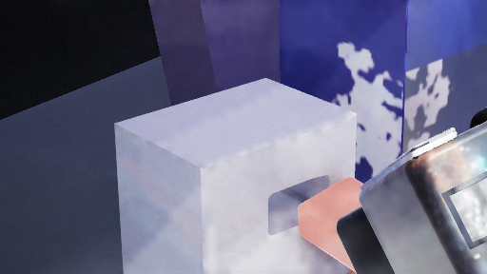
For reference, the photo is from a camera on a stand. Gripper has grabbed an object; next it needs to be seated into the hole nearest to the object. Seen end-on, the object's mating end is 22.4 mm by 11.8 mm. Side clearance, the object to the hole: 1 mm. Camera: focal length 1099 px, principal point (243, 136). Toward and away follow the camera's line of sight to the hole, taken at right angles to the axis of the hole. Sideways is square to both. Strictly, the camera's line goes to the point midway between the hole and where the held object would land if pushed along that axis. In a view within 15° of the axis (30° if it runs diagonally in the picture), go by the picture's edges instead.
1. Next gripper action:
Swing the object's rear end 5 deg toward the top of the picture and 4 deg to the near side, pivoting on its leading end. Twist it 10 deg clockwise, as seen from its rear end. Move the object 3.5 mm toward the bottom of the picture and 8.3 mm to the near side. Then guide it straight in.
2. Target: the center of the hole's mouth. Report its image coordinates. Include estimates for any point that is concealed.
(299, 204)
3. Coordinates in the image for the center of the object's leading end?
(323, 202)
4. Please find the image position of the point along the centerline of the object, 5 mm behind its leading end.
(335, 210)
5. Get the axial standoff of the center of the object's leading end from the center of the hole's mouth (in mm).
1.0
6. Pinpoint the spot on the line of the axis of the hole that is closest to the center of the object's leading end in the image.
(301, 205)
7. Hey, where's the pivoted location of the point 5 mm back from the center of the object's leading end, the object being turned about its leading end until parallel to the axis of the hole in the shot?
(335, 208)
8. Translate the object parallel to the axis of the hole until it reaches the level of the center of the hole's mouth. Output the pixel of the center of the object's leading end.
(321, 201)
